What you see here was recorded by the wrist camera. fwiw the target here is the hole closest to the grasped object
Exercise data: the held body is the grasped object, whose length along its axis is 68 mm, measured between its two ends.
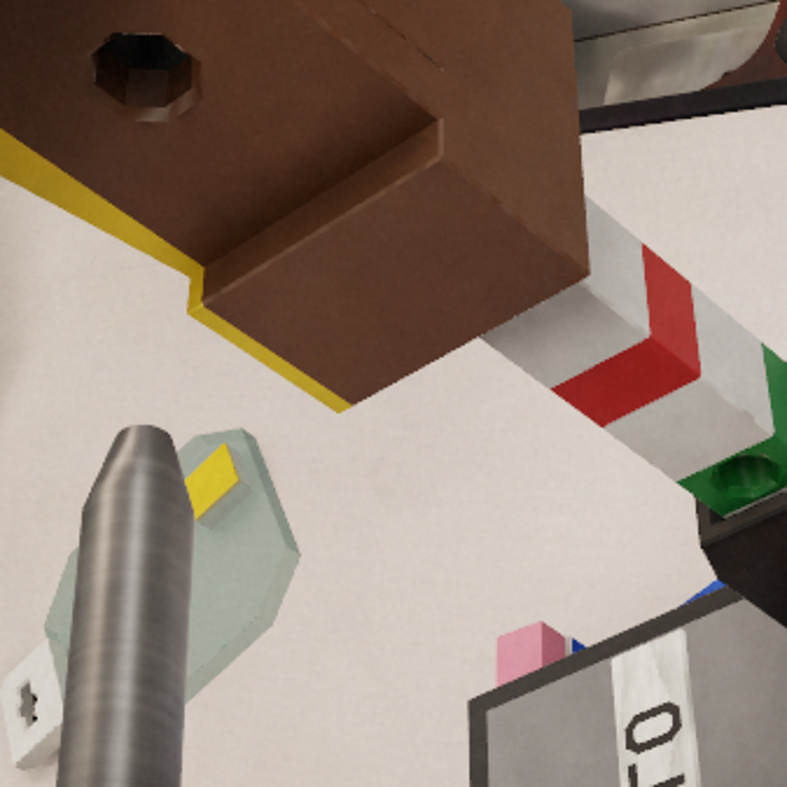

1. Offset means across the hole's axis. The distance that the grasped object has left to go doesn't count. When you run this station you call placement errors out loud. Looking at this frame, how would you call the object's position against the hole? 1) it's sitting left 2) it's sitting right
2
